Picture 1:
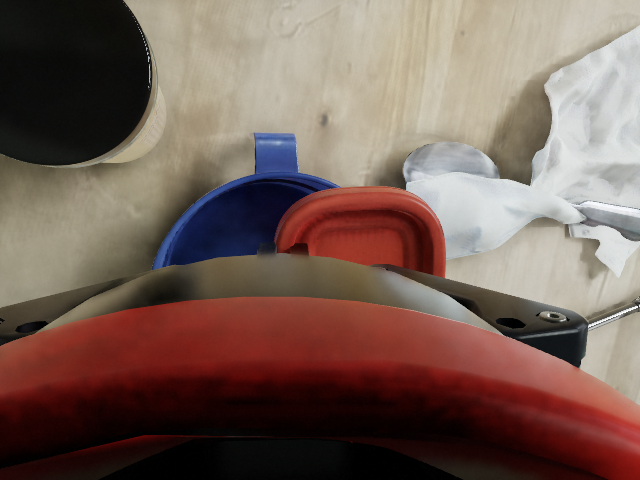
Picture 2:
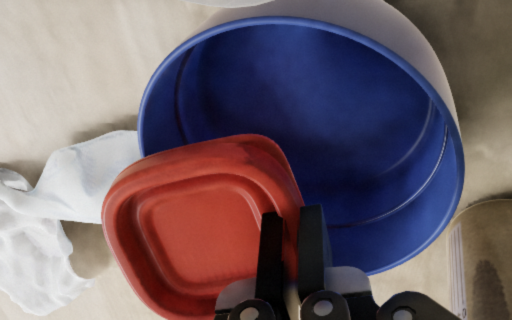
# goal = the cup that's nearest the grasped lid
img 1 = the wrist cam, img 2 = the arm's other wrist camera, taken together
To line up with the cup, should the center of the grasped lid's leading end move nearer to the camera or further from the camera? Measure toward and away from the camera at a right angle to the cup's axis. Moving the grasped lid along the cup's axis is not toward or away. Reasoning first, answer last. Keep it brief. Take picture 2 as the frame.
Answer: Picture 2: leading end at [214, 228], cup at [288, 173]
Picture 1: leading end at [354, 272], cup at [282, 300]
Let g be the gap along the axis, d the offset away from picture 2's camera, and s the offset to the right in picture 2
s ≈ -16.4 mm
In picture 2 it looks 25.8 mm out along the axis: 0.66 g + 0.75 d + 0.06 s = 25.8
In picture 1 it looks 30.2 mm across the axis (right is positive): 0.9 d - 0.44 s = 30.2
Solving: g = 11.6 mm, d = 25.5 mm
Final answer: nearer

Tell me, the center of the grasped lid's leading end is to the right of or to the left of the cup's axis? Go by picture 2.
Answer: left

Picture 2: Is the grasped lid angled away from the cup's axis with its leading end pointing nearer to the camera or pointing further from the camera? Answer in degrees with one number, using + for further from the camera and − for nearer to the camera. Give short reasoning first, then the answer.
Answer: If it were straight, the grasped lid would be seen about 50° from end-on
It's seen about 37° from end-on
Its back end leans 50 - 37 = 13° nearer to the camera, so its leading end points further from the camera
Final answer: 13

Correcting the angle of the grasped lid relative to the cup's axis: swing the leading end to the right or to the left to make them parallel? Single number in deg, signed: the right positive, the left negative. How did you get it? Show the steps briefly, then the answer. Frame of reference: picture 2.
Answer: Leading end at [214, 228]
10 mm back along its center line: [209, 245]
If it were straight, that would be at [205, 249]
The difference has a component of 2.7 px to the right
At about 3.04 px/mm, that's 2.7 / 3.04 = 0.9 mm
Its back end leans asin(0.9 / 10) = 5° that way, so its leading end points to the left
Final answer: 5

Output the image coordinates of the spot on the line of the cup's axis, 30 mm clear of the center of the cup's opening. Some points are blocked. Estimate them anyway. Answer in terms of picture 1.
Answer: [298, 324]

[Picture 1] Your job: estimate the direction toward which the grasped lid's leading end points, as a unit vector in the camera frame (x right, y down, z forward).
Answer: [-0.07, -0.30, 0.95]

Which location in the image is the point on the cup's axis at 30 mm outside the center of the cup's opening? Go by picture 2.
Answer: [266, 239]

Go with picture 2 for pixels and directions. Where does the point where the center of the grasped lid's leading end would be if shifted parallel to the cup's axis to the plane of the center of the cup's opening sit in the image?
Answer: [224, 205]

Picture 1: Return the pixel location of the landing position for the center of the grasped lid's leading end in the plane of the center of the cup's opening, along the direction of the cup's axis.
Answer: [345, 266]

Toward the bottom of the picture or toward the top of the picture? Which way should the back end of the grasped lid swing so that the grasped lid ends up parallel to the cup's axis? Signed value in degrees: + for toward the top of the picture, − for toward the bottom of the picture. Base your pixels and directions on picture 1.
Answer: 8

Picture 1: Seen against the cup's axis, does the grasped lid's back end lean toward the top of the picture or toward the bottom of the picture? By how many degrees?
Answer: 8 degrees down
